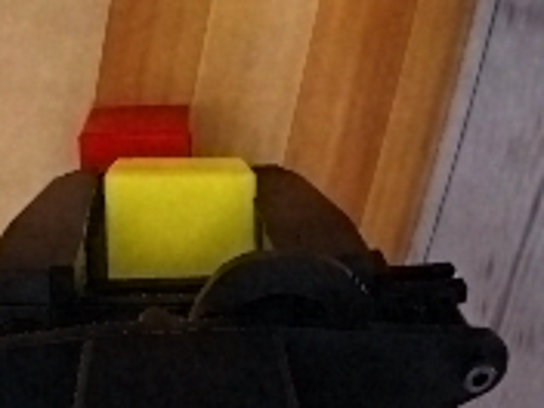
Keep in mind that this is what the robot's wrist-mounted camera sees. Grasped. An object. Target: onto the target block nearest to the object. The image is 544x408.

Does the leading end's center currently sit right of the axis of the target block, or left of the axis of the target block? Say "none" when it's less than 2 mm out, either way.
right
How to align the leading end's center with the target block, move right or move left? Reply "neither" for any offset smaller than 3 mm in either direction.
left
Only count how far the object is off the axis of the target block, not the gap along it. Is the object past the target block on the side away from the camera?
No
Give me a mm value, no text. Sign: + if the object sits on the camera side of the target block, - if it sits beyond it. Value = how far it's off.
1.9
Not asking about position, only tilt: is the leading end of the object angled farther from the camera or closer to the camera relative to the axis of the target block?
farther
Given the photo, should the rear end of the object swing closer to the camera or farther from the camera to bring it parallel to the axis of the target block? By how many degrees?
14° farther
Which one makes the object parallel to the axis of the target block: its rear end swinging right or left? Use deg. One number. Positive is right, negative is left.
1
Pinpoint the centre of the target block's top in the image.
(136, 185)
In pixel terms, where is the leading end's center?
(179, 220)
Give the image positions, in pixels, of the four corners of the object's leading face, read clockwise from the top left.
(114, 158), (243, 157), (242, 280), (116, 281)
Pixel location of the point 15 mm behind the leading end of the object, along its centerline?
(180, 232)
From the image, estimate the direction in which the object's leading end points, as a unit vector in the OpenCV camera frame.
[-0.08, -0.07, 0.99]
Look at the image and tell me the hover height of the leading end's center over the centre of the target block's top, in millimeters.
25.9
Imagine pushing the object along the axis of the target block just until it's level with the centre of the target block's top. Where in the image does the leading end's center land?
(178, 181)
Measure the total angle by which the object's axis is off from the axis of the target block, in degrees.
14
